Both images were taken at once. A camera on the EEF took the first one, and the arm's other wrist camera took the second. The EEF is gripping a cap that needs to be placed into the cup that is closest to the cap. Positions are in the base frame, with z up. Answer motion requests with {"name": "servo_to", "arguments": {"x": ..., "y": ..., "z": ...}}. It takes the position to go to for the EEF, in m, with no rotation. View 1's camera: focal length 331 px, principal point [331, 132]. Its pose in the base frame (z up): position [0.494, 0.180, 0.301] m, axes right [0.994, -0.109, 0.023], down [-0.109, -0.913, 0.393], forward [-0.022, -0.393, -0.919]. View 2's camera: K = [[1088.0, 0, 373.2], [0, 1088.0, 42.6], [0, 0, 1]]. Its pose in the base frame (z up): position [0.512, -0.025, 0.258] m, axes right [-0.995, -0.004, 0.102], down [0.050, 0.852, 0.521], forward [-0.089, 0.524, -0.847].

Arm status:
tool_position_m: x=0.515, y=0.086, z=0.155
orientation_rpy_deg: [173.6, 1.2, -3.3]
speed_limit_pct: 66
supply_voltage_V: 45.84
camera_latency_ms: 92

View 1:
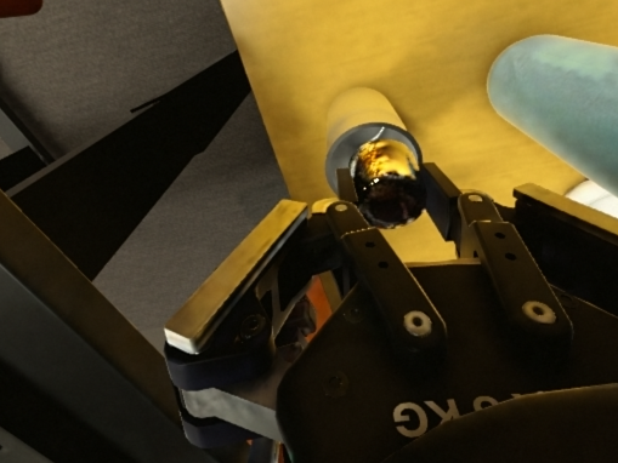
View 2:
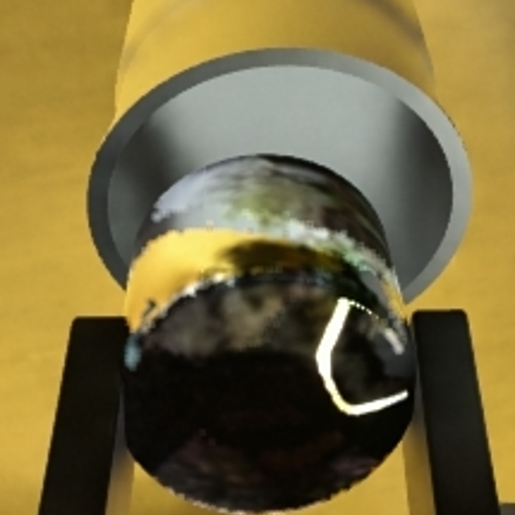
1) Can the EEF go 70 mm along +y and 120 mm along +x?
{"name": "servo_to", "arguments": {"x": 0.635, "y": 0.156, "z": 0.155}}
